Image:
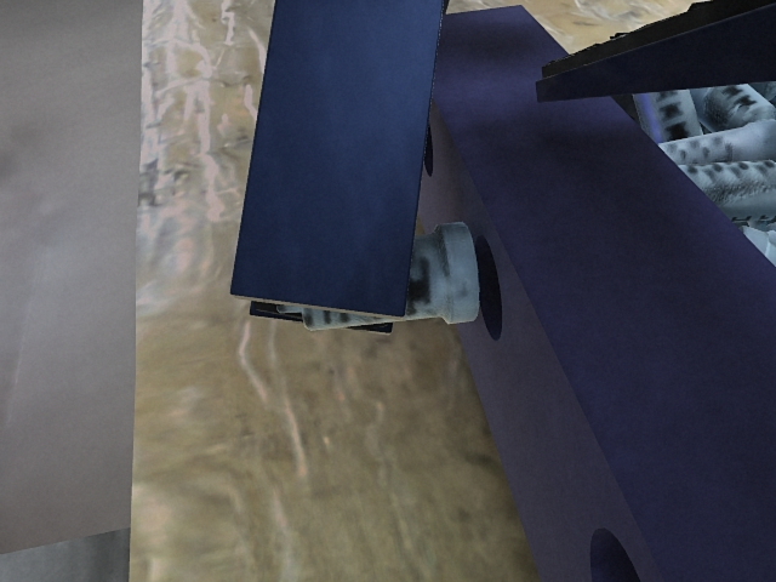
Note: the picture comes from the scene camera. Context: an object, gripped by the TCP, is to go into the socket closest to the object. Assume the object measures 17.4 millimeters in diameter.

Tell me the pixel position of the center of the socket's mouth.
[487, 287]
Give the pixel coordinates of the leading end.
[468, 271]
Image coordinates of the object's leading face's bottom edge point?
[474, 320]
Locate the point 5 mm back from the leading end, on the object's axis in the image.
[440, 274]
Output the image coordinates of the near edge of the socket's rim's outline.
[499, 286]
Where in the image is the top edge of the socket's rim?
[479, 234]
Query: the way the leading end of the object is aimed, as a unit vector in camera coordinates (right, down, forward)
[0.99, -0.12, 0.06]
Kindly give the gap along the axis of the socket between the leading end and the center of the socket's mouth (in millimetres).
2.7
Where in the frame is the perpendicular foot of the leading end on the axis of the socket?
[472, 290]
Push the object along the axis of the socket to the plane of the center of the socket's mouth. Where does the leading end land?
[484, 268]
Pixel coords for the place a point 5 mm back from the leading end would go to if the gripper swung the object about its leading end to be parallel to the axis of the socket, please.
[440, 275]
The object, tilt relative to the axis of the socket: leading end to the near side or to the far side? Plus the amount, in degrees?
0°
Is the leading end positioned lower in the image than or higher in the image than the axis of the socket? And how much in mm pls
3.4 mm higher
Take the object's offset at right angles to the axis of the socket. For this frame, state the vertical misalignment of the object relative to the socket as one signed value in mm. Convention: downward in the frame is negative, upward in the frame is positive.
+3.4 mm
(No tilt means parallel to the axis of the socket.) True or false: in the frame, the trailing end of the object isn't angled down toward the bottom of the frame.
True
